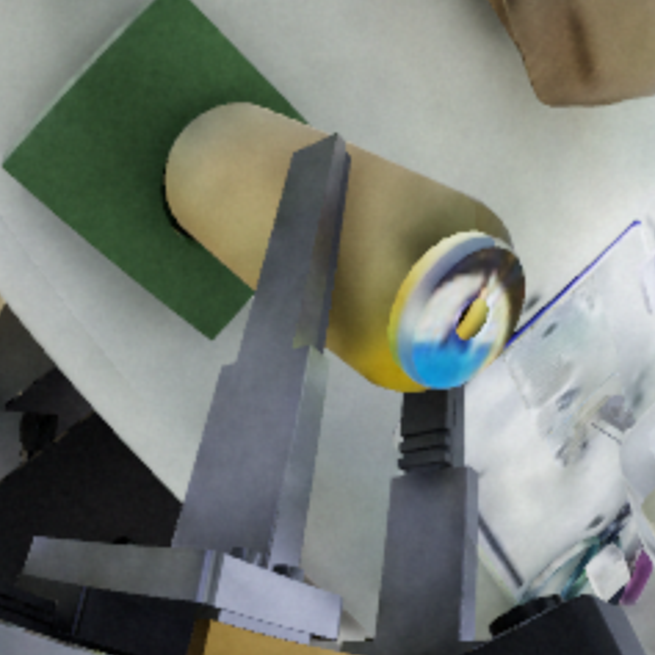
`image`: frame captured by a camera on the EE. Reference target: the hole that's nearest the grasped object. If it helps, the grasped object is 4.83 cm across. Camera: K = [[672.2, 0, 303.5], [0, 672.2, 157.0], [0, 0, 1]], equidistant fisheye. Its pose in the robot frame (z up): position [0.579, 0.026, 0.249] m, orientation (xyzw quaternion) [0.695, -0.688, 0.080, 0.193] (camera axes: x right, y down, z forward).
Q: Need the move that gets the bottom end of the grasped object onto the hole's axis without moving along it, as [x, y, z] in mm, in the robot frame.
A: [-6.1, -2.4, 0.0]
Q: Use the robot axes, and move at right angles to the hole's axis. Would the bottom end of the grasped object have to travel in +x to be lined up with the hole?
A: no
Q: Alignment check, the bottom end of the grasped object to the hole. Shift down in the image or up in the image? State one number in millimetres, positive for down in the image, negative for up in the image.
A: 6.2
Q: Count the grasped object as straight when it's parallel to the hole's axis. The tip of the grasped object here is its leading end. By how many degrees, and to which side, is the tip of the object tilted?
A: 8° to the left
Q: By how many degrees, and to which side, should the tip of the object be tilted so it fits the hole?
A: 8° to the right
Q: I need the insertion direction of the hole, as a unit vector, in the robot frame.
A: [0.00, 0.00, -1.00]
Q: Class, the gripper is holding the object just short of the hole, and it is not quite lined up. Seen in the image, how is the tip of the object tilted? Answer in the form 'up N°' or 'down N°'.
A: up 5°
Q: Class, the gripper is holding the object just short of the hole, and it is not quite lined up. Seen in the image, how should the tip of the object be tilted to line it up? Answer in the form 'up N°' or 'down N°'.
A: down 5°
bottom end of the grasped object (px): (229, 172)
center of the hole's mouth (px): (231, 187)
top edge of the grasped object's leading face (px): (231, 103)
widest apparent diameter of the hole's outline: 143 px
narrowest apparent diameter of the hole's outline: 134 px
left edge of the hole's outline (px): (160, 192)
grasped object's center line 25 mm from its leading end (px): (263, 193)
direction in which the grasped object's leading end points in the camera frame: [-0.51, -0.24, 0.83]
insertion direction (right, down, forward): [-0.38, -0.16, 0.91]
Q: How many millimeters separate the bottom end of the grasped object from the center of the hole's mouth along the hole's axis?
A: Hard to tell at this size: roughly 0 to 18 mm. A closer look would help.
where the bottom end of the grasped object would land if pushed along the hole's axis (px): (225, 169)
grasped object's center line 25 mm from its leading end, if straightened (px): (252, 187)
